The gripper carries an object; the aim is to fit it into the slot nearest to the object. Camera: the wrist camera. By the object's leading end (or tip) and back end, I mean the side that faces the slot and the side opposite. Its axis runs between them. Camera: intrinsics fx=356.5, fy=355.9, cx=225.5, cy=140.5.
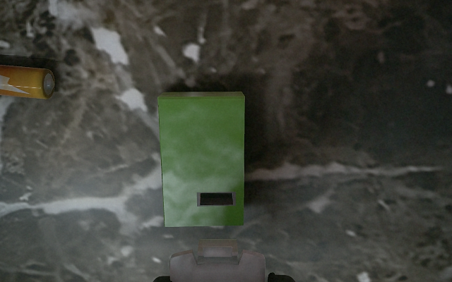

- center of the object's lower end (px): [217, 240]
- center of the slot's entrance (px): [216, 199]
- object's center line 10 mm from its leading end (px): [217, 260]
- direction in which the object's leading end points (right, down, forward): [-0.02, -0.23, 0.97]
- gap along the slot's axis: 23.0 mm
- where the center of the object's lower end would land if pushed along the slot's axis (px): [217, 206]

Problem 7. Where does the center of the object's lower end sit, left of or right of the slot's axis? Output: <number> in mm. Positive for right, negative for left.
+0.3

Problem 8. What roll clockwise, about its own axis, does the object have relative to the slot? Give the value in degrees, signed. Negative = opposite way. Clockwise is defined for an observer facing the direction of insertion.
+0.8

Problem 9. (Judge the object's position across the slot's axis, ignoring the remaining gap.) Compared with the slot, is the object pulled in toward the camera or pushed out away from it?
Pushed out
